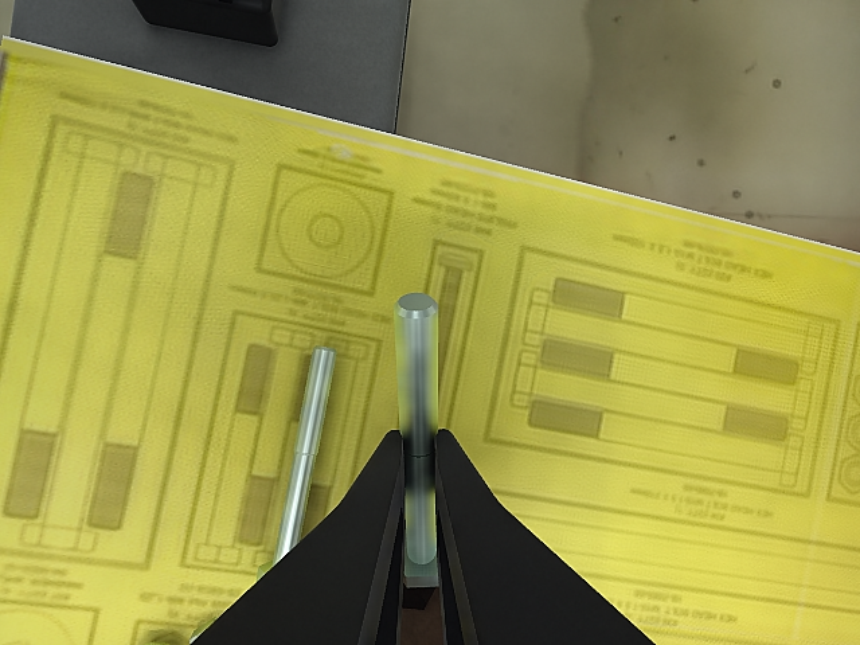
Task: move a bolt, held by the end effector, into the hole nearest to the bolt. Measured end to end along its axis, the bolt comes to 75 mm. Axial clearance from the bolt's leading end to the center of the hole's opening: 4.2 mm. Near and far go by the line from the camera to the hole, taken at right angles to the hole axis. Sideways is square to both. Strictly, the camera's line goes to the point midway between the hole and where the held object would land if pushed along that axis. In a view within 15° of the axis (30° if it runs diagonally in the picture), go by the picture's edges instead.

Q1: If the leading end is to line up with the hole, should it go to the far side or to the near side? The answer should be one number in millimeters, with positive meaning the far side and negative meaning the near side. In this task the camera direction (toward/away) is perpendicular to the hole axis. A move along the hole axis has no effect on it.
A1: -2.9
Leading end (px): (422, 563)
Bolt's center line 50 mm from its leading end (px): (418, 412)
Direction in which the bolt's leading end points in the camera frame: [0.01, 0.83, 0.55]
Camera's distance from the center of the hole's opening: 14.7 cm
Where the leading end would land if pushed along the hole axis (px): (417, 573)
